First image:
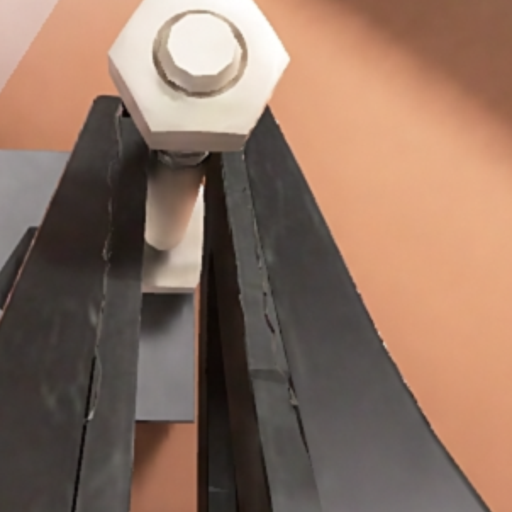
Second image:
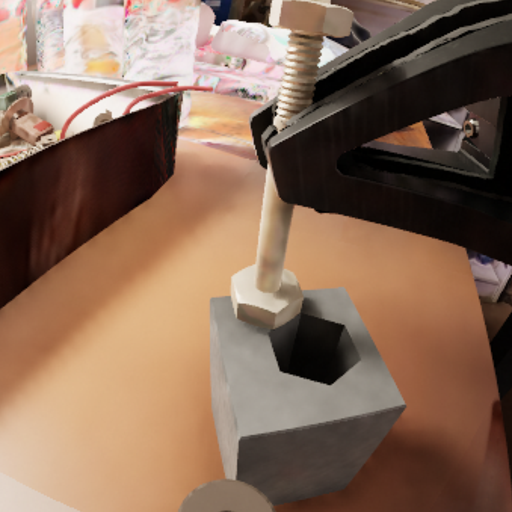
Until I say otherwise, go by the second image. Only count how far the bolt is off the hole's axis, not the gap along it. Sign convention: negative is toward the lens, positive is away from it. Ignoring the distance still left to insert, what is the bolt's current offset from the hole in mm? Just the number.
9.1

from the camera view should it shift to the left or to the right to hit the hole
to the right
